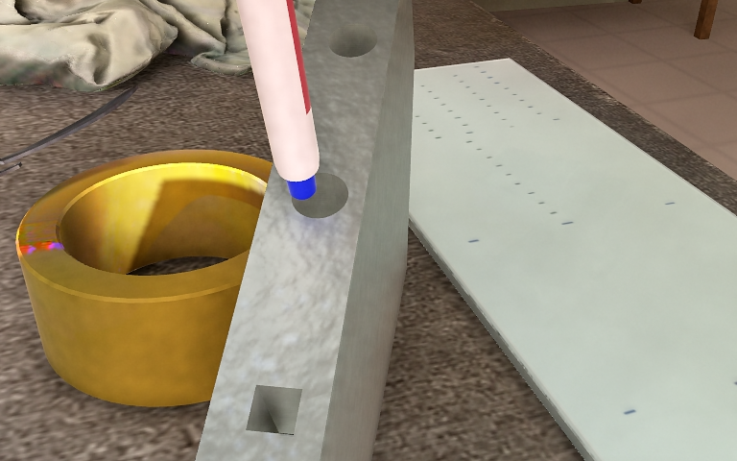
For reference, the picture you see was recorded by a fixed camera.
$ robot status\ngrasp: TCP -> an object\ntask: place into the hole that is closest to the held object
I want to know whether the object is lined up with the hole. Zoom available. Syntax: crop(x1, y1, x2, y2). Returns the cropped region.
crop(170, 40, 410, 280)
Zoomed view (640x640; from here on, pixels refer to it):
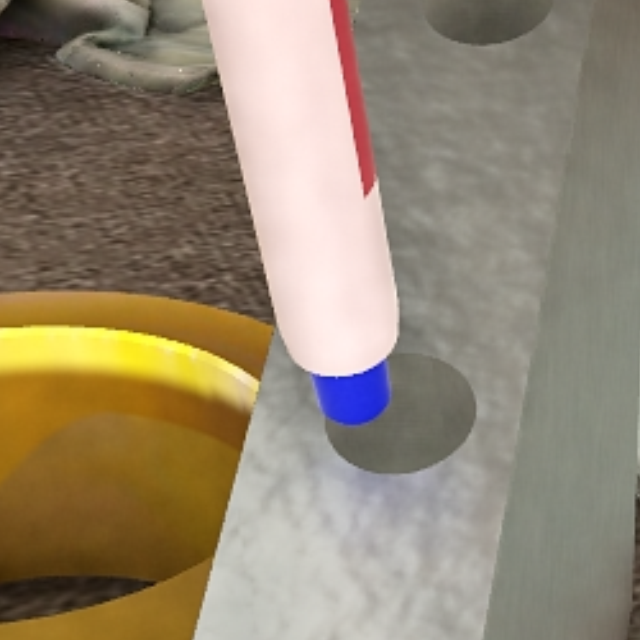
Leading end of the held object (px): (355, 402)
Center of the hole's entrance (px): (400, 412)
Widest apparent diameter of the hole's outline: 153 px
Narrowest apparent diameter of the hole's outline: 119 px
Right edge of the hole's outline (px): (475, 395)
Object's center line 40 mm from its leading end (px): (283, 44)
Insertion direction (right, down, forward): [0.09, 0.58, 0.81]
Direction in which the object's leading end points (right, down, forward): [0.08, 0.65, 0.76]
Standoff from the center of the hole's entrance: 2.8 mm
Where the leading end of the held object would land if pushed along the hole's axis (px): (360, 421)
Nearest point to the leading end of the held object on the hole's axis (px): (396, 394)

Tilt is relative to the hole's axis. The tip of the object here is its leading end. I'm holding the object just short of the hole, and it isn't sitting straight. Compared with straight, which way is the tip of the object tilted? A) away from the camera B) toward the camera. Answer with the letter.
B

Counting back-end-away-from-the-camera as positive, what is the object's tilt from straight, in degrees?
5 degrees
